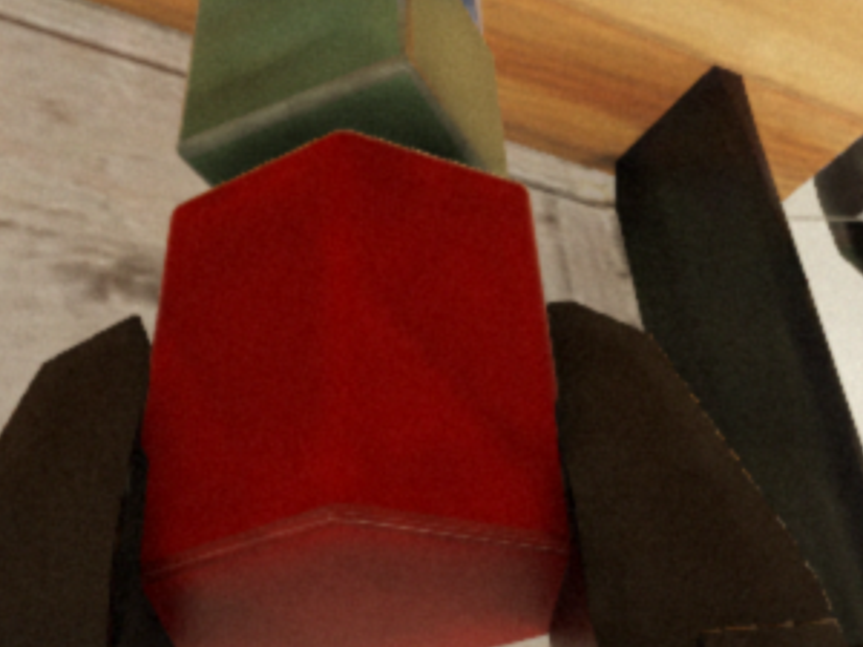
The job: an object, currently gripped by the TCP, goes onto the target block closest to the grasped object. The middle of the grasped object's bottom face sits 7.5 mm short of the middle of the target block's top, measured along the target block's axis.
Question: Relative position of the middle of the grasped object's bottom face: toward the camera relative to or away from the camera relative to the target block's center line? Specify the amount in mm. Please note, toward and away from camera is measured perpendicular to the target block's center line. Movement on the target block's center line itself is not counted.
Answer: away, 3 mm
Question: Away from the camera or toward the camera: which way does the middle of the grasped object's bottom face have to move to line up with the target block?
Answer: toward
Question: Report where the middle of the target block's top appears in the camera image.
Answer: (351, 186)
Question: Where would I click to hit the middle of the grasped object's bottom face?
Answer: (357, 252)
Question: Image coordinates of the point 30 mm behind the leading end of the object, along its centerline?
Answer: (368, 509)
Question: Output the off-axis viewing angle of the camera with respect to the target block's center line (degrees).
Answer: 49°
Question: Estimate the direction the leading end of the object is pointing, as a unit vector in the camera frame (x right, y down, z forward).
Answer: [-0.07, -0.76, 0.65]
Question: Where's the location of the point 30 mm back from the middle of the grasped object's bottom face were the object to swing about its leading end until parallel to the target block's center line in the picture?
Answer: (366, 507)
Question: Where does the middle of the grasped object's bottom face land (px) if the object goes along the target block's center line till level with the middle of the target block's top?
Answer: (356, 202)
